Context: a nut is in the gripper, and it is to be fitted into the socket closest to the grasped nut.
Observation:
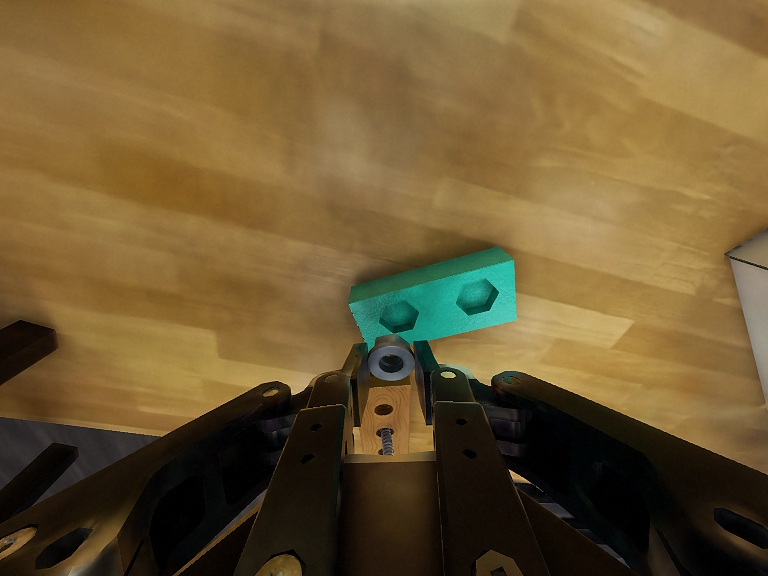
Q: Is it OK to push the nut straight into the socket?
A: No. Shift the nut 6 mm to the right and 7 mm nearer to the camera. Then slide it straight in.
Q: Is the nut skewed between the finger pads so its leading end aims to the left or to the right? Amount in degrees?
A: 0°
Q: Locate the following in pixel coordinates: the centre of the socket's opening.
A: [398, 317]
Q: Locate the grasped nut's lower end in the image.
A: [390, 347]
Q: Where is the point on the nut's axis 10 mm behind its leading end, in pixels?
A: [391, 361]
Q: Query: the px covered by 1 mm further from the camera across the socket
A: 1.4
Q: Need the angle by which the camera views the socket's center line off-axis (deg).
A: 36°
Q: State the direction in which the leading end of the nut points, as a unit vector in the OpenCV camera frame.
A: [0.00, -0.48, 0.88]
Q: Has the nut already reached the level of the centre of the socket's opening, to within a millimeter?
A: no
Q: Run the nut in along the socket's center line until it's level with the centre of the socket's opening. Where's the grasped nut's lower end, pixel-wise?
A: [389, 327]
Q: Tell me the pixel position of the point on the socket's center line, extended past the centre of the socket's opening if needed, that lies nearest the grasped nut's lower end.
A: [400, 337]
